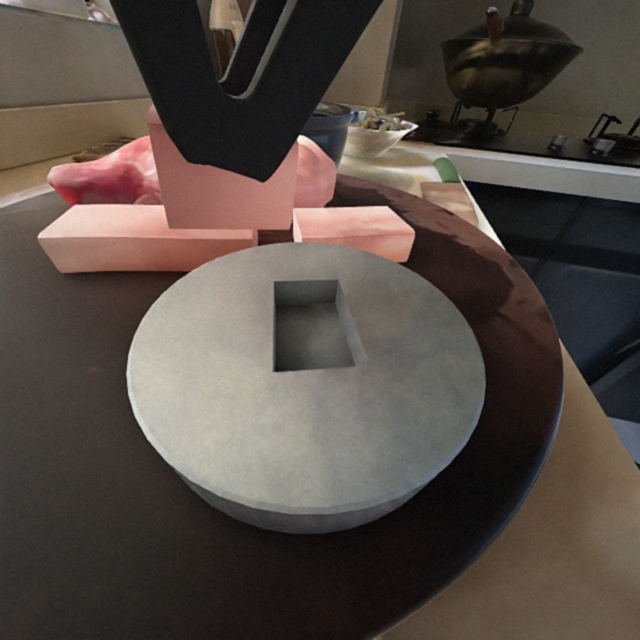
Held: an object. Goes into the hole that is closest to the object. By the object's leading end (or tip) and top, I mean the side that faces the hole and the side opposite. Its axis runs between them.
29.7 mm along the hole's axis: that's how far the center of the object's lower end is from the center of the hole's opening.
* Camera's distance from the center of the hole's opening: 8.3 cm
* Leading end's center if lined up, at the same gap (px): (318,225)
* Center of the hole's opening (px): (313,317)

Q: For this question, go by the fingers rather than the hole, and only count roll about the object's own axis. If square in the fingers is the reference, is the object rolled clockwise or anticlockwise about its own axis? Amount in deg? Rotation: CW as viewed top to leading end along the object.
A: Anticlockwise, 1°
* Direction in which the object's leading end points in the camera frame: [-0.17, 0.74, 0.65]

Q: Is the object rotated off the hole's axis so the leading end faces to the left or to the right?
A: Left

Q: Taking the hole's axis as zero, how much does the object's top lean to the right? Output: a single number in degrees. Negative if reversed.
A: 7
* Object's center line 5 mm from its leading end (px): (222,180)

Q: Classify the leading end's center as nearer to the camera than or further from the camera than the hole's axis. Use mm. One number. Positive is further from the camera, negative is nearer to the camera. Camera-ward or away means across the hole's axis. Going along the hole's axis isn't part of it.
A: 15.1

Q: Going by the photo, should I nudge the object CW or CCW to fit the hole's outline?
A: Nudge it 13° CW.
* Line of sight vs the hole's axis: 47°
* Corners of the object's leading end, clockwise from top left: (171,175), (256,181), (289,233), (170,233)
